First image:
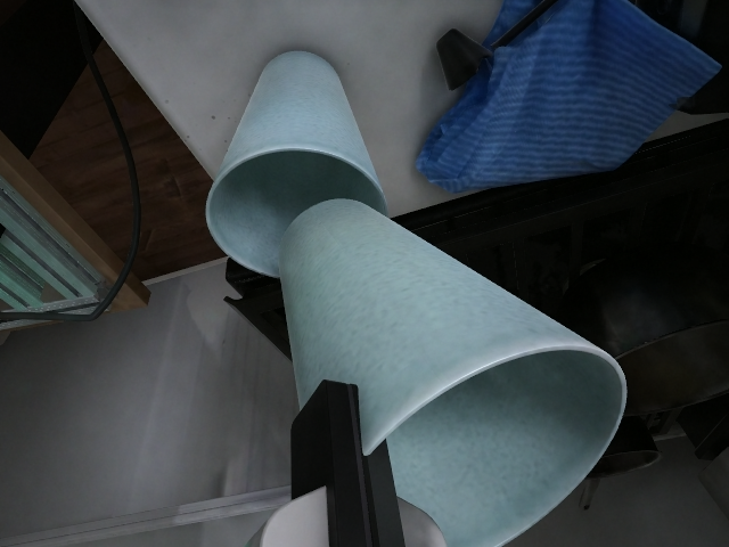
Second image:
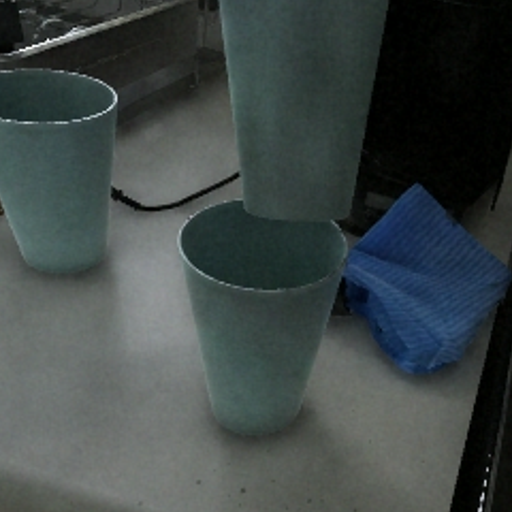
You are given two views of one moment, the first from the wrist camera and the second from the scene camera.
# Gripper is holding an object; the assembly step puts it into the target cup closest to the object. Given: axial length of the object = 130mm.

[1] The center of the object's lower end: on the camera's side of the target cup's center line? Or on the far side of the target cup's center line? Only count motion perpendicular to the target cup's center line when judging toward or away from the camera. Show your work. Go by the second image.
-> The second image: leading end at (298, 214), target cup at (266, 240)
The first image: leading end at (333, 251), target cup at (299, 224)
Let g be the gap along the axis, d the offset away from the second image's camera, and s the offset to the right in the second image
s ≈ 15.3 mm
In the second image it looks 15.5 mm out along the axis: 0.82 g + 0.57 d - 0.01 s = 15.5
In the first image it looks 12.6 mm out along the axis: 0.7 g - 0.52 d + 0.49 s = 12.6
Solving: g = 13.4 mm, d = 8.2 mm
=> Far side

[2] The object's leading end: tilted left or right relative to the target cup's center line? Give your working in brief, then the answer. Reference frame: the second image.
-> Leading end at (298, 214)
50 mm back along its center line: (301, 121)
If it were straight, that would be at (305, 130)
The difference has a component of 4.4 px left
At about 1.99 px/mm, that's 4.4 / 1.99 = 2.2 mm
Its tail end leans asin(2.2 / 50) = 3° that way, so its leading end points right
=> Right

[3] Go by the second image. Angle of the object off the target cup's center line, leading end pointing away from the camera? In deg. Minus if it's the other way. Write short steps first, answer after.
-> If it were straight, the object would be seen about 58° from end-on
It's seen about 82° from end-on
Its tail end leans 82 - 58 = 24° away from the camera, so its leading end points towards the camera
=> -24

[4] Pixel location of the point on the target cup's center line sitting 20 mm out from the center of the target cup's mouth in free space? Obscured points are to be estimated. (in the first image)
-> (299, 254)

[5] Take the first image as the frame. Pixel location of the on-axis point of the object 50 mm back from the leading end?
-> (371, 308)

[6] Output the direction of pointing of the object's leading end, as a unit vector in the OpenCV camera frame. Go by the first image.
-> [-0.36, -0.50, 0.79]

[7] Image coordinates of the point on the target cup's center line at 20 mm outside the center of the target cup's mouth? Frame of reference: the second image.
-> (268, 209)

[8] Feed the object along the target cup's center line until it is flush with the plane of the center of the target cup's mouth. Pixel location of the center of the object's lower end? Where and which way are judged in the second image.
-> (296, 234)

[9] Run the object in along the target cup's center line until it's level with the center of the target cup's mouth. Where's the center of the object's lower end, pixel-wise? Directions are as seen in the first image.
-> (332, 231)

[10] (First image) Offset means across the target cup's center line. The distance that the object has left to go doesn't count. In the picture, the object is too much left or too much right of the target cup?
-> Too much right

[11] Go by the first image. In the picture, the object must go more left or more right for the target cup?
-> More left
